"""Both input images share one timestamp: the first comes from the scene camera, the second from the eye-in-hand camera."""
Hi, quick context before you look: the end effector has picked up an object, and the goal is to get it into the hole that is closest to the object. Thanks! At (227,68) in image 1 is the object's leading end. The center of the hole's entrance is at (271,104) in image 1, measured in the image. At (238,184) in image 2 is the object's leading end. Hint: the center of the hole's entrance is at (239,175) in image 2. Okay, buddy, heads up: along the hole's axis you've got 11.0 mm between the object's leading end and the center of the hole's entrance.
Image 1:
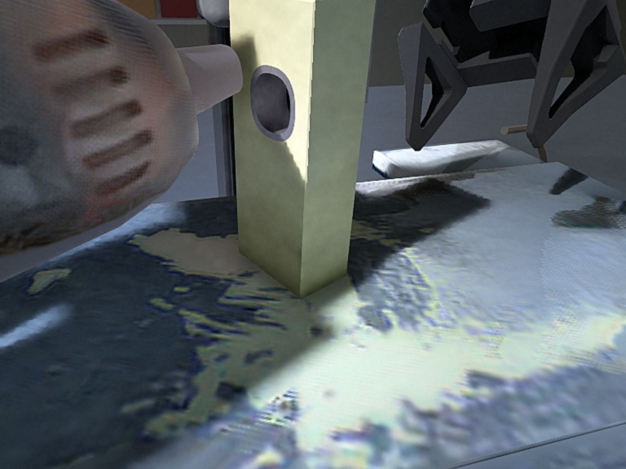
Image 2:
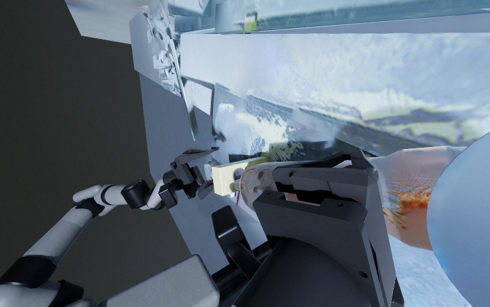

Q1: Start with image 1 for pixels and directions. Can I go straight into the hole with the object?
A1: No. Swing the object's back end 8° up in the image and 3° away from the camera, pivoting on its leading end. Move the object 13.8 mm down in the image and 7.1 mm toward the camera. Then slide it straight in.
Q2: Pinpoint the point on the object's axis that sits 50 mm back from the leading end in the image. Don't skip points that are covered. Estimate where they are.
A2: (88,111)
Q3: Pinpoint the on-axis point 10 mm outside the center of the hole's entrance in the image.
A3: (248,108)
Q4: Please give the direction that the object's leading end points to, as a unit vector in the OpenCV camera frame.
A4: [0.68, -0.45, 0.58]
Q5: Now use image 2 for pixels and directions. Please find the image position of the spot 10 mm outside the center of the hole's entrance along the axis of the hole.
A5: (242,176)
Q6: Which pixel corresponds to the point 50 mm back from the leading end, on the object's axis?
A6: (261,185)
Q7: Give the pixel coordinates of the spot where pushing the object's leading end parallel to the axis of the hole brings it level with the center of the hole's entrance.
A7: (234,183)
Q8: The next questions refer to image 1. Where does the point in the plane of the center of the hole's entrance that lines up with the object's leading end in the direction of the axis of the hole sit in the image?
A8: (253,65)
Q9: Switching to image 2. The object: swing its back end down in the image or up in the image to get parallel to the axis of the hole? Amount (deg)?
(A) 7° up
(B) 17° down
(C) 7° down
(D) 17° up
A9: C
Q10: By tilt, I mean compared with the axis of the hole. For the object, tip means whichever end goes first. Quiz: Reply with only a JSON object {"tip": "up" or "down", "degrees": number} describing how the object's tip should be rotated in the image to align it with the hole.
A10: {"tip": "up", "degrees": 7}
